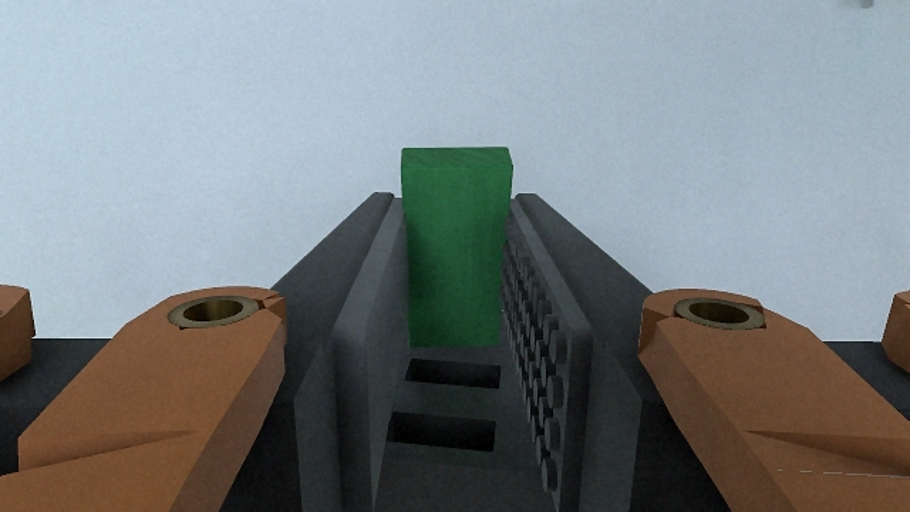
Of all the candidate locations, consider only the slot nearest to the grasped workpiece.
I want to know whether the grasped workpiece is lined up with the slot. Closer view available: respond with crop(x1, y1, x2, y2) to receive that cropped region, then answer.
crop(270, 70, 640, 440)
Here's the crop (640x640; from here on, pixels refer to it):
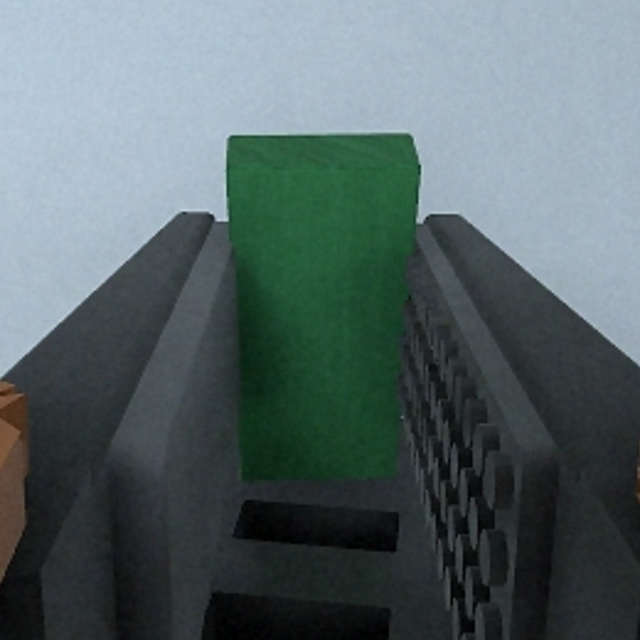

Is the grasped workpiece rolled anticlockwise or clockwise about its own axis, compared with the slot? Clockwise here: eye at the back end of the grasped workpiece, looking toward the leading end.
Anticlockwise

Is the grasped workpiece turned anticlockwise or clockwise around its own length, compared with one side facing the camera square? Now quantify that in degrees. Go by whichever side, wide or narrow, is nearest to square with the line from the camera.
Anticlockwise, 3 degrees

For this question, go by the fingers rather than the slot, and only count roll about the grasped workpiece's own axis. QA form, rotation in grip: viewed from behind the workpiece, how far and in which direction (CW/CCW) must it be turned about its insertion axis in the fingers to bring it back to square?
2° CW

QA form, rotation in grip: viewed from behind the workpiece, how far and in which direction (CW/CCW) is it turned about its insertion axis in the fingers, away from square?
2° CCW

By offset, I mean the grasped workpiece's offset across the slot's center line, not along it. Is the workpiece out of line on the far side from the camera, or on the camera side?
On the far side from the camera, 5.9 mm.

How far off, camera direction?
5.9 mm too far from the camera.

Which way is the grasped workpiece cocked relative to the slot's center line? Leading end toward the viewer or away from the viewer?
Away

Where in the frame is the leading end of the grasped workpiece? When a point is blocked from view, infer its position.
(316, 459)

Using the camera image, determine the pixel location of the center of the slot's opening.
(317, 525)

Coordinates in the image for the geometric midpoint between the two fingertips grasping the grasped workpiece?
(319, 312)

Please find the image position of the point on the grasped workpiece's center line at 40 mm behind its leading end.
(321, 171)

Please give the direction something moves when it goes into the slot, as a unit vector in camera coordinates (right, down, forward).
[-0.01, 0.91, 0.41]

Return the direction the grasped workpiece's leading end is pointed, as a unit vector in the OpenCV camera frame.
[-0.01, 0.81, 0.59]

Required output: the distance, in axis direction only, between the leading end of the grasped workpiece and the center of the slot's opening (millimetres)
5.5 mm

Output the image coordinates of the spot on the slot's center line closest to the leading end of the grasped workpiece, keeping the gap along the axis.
(317, 486)

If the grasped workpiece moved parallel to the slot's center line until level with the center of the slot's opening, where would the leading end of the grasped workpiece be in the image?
(316, 497)
